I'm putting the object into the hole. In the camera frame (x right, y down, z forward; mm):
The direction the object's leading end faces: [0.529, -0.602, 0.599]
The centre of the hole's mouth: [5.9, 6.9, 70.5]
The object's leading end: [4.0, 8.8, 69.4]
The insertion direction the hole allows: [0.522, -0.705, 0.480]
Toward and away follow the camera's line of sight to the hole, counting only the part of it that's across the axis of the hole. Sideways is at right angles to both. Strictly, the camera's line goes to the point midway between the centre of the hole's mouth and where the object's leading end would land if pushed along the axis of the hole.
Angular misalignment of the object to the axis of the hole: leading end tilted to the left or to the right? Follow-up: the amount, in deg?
3° right

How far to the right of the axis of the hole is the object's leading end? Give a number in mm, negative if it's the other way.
0

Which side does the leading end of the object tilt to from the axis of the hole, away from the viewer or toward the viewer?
away
